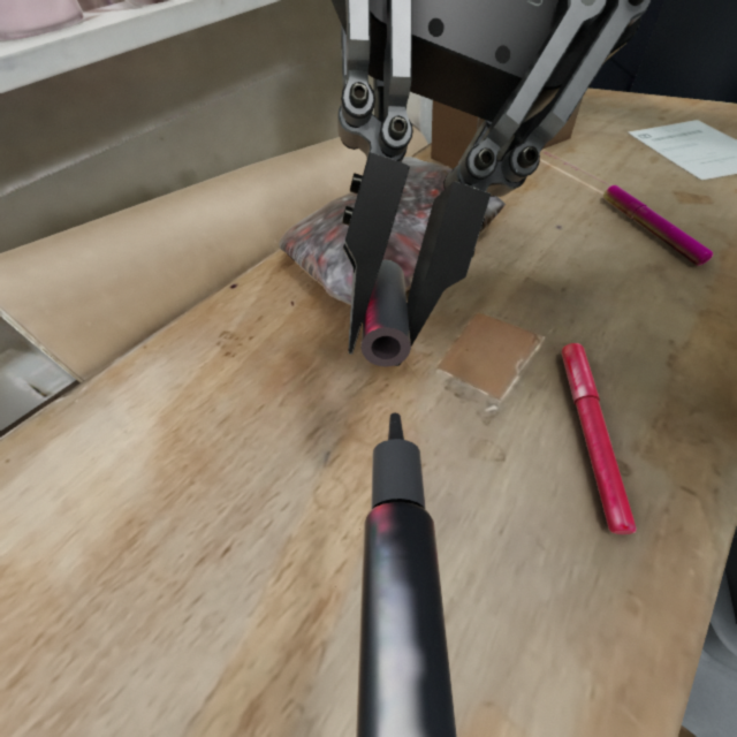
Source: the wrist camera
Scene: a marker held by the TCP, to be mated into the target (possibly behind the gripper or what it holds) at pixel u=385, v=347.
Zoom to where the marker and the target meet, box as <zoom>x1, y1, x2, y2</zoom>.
<zoom>210, 280, 480, 550</zoom>
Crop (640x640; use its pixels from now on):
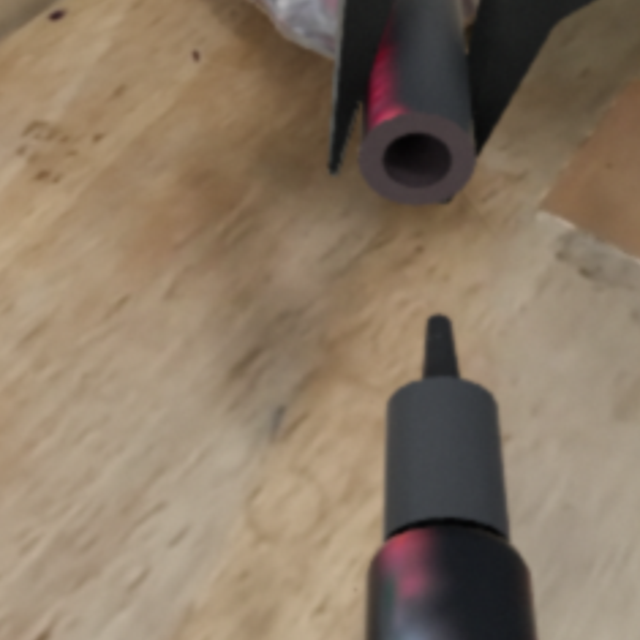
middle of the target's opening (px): [417, 161]
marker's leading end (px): [438, 321]
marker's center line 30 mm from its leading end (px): [447, 579]
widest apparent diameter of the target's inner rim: 69 px
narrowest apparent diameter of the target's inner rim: 55 px
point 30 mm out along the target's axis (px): [418, 338]
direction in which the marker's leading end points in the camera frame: [0.03, -0.66, 0.75]
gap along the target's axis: 22.5 mm
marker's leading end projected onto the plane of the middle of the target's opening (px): [434, 194]
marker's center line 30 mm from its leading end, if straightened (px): [447, 578]

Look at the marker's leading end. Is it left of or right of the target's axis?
right

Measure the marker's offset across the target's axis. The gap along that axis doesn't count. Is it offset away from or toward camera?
Away
